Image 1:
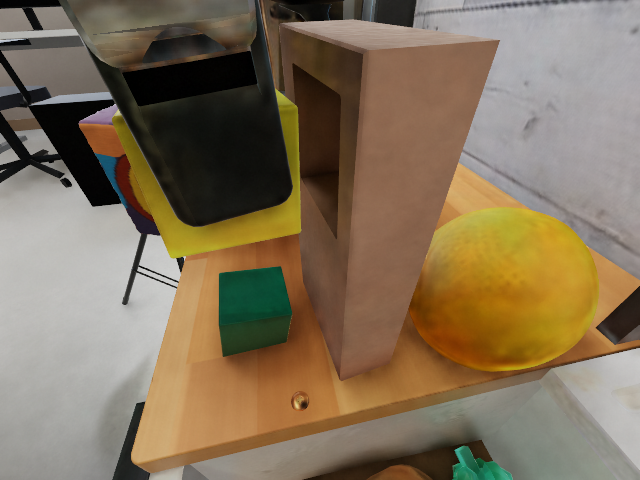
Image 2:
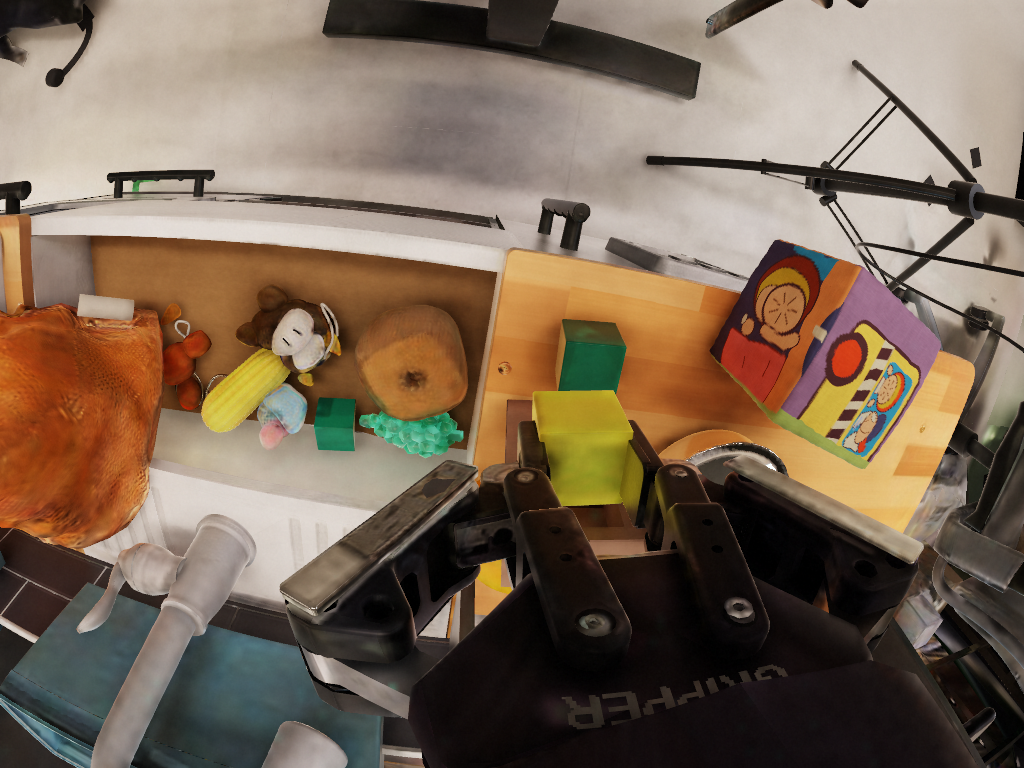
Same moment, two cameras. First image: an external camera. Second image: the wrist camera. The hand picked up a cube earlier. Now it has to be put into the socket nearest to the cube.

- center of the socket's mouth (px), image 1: [314, 150]
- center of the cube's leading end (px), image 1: [283, 154]
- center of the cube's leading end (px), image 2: [574, 480]
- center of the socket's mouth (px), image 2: [571, 498]
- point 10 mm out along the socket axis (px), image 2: [573, 476]
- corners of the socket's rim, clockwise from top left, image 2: [524, 472], [608, 474], [624, 526], [525, 526]
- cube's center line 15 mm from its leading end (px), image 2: [577, 446]
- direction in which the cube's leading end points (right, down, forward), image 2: [-0.01, 0.90, 0.44]
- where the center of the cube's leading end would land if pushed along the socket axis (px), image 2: [571, 498]
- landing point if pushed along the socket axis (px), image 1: [313, 149]

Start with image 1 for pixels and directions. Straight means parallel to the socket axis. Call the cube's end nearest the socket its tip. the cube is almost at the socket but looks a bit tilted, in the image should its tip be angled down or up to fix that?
its tip should be angled up.

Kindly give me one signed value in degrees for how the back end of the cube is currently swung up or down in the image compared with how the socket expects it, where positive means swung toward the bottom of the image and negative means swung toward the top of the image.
-2°

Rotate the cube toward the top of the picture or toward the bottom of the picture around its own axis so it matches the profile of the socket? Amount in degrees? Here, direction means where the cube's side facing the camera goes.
2 degrees down

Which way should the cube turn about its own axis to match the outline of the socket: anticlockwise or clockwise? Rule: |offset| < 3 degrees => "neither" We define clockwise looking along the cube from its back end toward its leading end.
neither

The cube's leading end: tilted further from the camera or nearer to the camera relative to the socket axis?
further

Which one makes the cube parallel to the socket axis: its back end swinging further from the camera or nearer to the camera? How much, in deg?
3 degrees further

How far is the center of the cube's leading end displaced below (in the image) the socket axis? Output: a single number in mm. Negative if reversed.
-0.2

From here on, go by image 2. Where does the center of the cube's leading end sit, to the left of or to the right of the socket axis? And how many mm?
0.3 mm right
